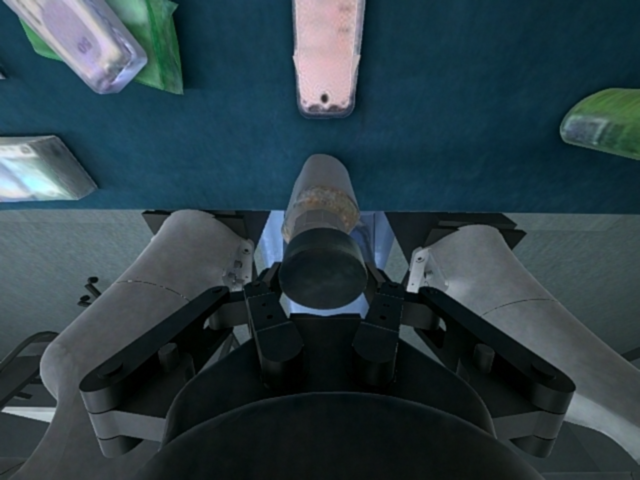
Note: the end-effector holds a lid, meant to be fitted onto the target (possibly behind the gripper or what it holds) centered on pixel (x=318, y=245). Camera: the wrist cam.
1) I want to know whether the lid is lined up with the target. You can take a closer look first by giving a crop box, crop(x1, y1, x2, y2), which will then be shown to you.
crop(230, 170, 400, 340)
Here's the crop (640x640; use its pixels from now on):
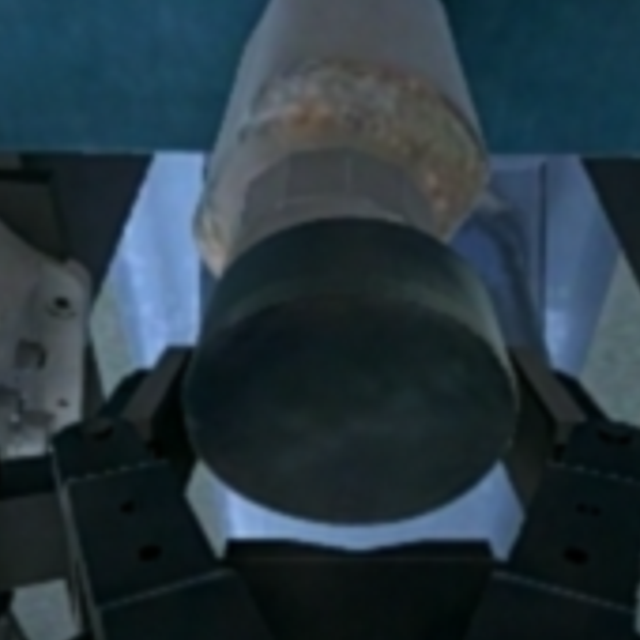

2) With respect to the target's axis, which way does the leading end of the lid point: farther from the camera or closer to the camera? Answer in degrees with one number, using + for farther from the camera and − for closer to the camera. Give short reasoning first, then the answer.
If it were straight, the lid would be seen about 45° from end-on
It's seen about 40° from end-on
Its tail end leans 45 - 40 = 5° closer to the camera, so its leading end points farther from the camera
Answer: +5

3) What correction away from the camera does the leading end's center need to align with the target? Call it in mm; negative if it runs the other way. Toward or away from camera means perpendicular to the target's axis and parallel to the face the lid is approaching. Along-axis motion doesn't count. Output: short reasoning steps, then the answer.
Leading end at (349,340), target at (333,283)
Gap along the axis ≈ 30.0 mm
Pushed straight on, it lands at (349,252)
Its miss has a component of 32.1 px closer to the camera
Scale that way ≈ 3.15 px/mm
Offset = 32.1 / 3.15 = 10.2 mm
Answer: +10.2

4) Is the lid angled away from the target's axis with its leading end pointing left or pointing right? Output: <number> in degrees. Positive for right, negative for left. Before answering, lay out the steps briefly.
Leading end at (349,340)
20 mm back along its center line: (350,409)
If it were straight, that would be at (349,415)
The difference has a component of 0.7 px right
At about 5.32 px/mm, that's 0.7 / 5.32 = 0.1 mm
Its tail end leans asin(0.1 / 20) = 0° that way
Answer: 0

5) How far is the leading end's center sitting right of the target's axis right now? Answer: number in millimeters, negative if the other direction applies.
+4.0
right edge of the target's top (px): (442,285)
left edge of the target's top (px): (223,282)
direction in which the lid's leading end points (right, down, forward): [0.01, -0.57, 0.82]
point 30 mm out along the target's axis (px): (330,372)
